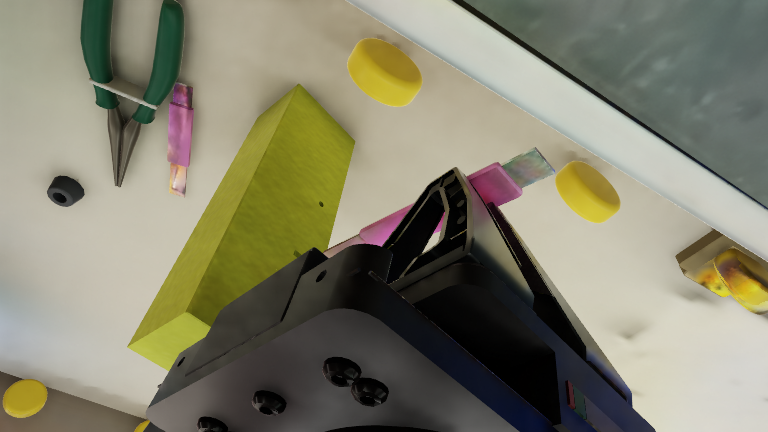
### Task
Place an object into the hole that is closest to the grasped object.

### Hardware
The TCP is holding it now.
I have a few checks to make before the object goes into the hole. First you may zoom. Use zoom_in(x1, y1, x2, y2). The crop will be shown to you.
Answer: zoom_in(280, 200, 420, 340)
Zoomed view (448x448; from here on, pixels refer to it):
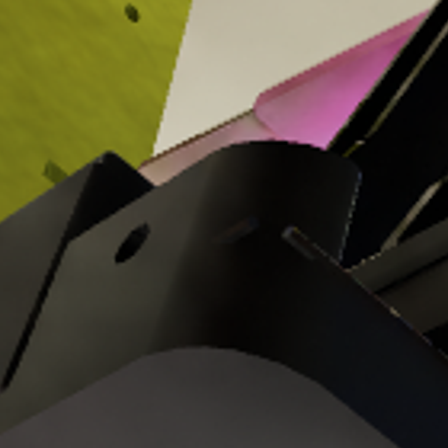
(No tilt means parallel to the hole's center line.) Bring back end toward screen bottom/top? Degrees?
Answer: Toward screen top, 2°
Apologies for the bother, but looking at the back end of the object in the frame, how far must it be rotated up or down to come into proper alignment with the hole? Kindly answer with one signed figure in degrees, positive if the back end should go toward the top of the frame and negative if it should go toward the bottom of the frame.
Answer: +2°
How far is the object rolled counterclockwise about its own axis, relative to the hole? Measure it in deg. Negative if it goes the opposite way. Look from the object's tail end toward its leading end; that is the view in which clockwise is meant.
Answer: -3
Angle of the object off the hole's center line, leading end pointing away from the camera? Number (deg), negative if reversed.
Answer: 12
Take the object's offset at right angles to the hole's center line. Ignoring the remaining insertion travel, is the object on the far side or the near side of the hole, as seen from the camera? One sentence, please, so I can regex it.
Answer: It is on the far side.
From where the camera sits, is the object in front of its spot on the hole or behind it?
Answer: behind
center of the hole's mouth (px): [78, 193]
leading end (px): [167, 190]
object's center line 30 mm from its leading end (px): [310, 123]
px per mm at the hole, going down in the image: 7.1
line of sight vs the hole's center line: 51 deg
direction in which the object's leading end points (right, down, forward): [-0.68, 0.34, 0.65]
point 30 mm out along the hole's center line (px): [233, 104]
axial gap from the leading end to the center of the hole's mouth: 12.1 mm
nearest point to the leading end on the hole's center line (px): [138, 158]
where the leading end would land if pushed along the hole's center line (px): [106, 223]
